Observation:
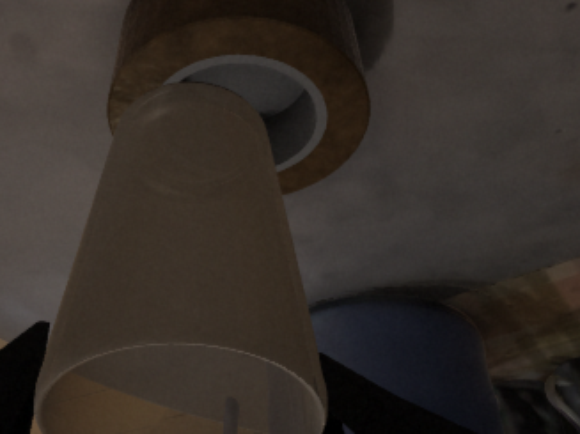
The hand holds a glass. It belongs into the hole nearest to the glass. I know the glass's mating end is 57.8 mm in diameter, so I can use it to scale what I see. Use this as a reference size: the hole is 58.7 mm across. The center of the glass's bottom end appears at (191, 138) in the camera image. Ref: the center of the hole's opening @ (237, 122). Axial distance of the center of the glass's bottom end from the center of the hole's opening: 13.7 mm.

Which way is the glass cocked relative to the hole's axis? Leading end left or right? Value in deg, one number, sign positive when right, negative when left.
-1

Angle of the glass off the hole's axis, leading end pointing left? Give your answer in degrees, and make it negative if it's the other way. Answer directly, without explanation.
1

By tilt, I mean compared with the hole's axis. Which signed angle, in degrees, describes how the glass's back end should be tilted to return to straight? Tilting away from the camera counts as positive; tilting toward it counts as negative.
+7°

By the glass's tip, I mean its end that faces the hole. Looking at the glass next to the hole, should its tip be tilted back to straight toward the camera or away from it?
Its tip should be tilted back toward the camera.

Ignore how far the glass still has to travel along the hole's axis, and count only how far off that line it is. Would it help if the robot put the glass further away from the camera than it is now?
Yes

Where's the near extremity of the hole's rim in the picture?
(241, 63)

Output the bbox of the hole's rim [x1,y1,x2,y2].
[159, 63, 316, 172]

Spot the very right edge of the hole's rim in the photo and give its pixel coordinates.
(316, 124)

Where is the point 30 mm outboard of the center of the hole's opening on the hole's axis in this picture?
(238, 185)

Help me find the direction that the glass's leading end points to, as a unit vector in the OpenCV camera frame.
[0.00, -0.60, 0.80]

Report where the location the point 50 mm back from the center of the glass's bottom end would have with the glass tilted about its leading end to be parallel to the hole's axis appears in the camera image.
(184, 262)

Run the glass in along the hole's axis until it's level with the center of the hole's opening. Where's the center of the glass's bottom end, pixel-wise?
(193, 111)
